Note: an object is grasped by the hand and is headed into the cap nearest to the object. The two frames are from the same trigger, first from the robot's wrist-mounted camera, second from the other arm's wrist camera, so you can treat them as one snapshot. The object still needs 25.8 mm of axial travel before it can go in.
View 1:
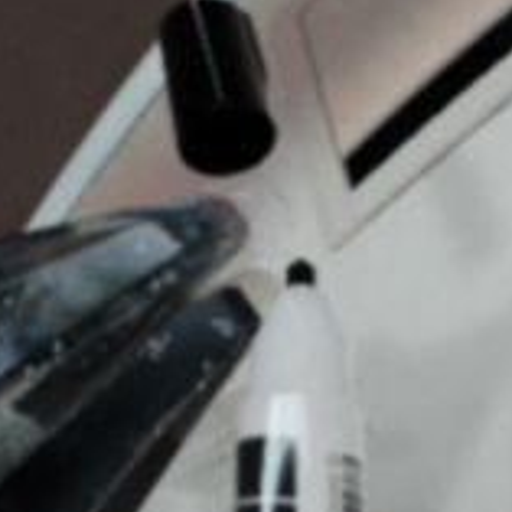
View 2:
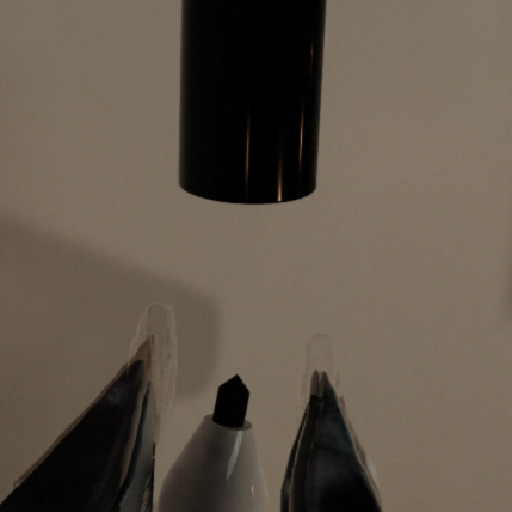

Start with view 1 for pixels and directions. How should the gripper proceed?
Swing the object's back end 13.0° to the right and 8.0° nearer to the camera, pivoting on its leading end. Move the object 6 mm to the left. Then slide it straight in.
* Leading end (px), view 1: (301, 257)
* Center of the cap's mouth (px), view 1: (227, 141)
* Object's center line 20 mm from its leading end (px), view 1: (300, 392)
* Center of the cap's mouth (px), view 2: (247, 184)
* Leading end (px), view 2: (237, 374)
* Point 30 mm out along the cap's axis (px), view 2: (238, 431)
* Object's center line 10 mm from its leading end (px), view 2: (221, 454)
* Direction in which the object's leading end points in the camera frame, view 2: [0.19, -0.98, -0.03]
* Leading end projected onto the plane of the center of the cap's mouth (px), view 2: (244, 169)
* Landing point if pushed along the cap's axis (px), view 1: (267, 135)
